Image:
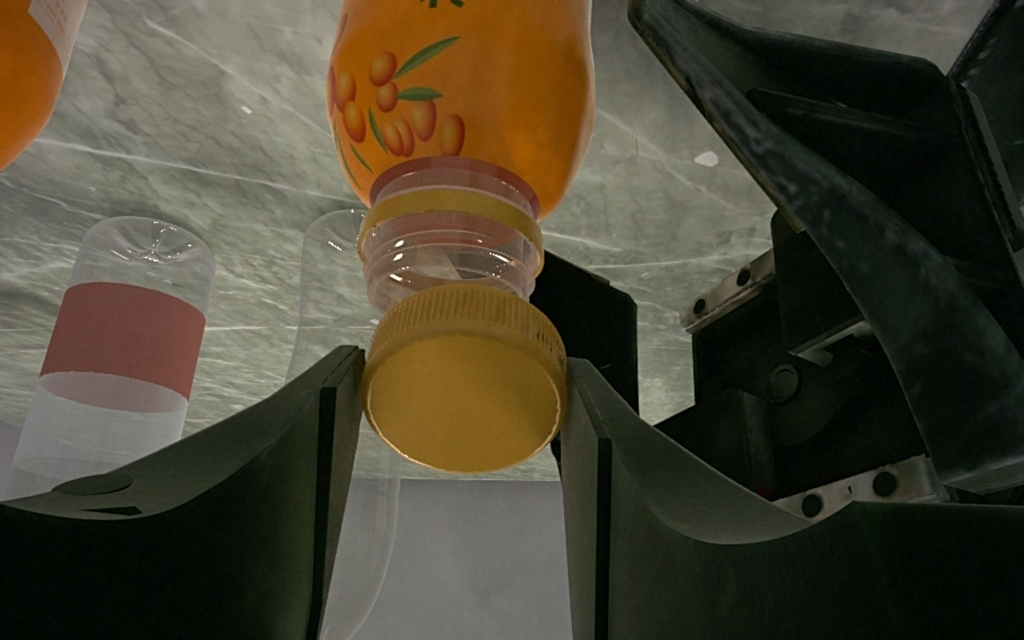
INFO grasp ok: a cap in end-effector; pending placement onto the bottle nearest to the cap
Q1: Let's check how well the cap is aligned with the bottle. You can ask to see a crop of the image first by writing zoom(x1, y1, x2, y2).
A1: zoom(280, 170, 660, 550)
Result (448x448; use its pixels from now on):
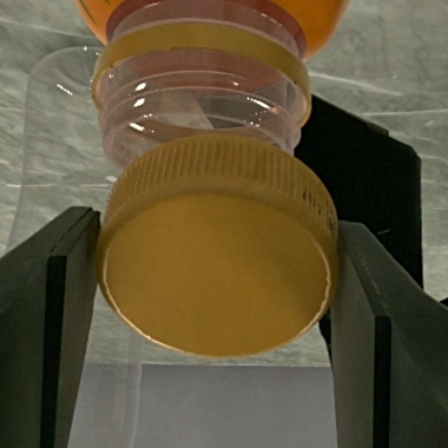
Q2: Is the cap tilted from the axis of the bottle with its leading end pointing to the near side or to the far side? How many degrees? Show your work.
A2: If it were straight, the cap would be seen about 70° from end-on
It's seen about 41° from end-on
Its rear end leans 70 - 41 = 29° to the near side, so its leading end points to the far side
Answer: 29 deg to the far side
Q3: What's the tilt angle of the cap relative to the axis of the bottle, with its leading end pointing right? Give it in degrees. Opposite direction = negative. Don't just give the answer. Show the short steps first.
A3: Leading end at x=221, y=229
10 mm back along its center line: x=217, y=269
If it were straight, that would be at x=218, y=284
The difference has a component of 2.1 px left
At about 6.0 px/mm, that's 2.1 / 6.0 = 0.4 mm
Its rear end leans asin(0.4 / 10) = 2° that way, so its leading end points right
Answer: +2
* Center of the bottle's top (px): x=198, y=156
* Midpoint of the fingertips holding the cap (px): x=222, y=210
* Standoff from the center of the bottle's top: 13.7 mm
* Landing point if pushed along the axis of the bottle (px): x=225, y=157
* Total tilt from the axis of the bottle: 29 deg
